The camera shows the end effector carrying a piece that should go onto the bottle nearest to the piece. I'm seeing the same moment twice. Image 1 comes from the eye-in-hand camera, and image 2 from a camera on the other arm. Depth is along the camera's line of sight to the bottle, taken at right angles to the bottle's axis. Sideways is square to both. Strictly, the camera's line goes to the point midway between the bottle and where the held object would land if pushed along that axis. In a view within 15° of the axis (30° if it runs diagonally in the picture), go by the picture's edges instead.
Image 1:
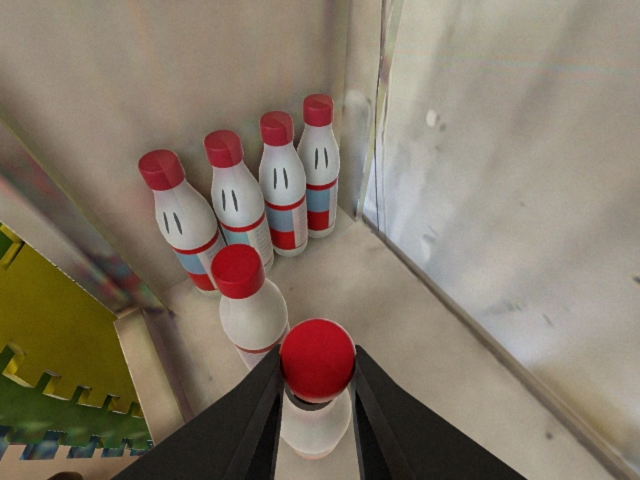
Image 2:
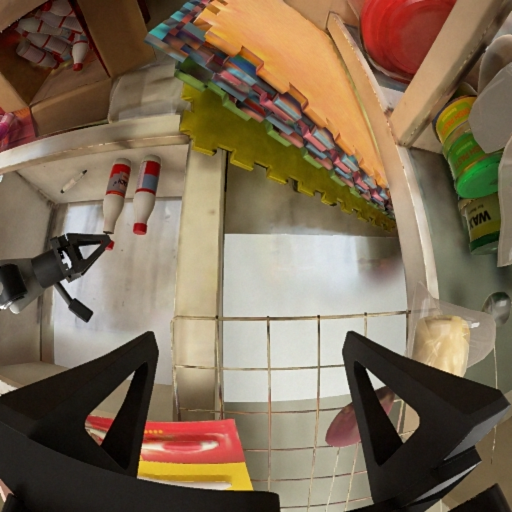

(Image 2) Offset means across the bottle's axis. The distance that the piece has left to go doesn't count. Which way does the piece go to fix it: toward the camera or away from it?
Toward the camera, 2 mm.
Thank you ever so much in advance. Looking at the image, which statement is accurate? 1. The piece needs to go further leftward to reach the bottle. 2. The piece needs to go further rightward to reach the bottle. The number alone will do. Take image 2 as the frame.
1
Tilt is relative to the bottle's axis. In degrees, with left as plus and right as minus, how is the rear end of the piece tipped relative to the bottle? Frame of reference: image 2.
+7°
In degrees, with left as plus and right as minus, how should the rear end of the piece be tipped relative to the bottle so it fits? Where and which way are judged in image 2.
-7°
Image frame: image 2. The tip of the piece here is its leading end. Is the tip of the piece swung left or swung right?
It's swung right.
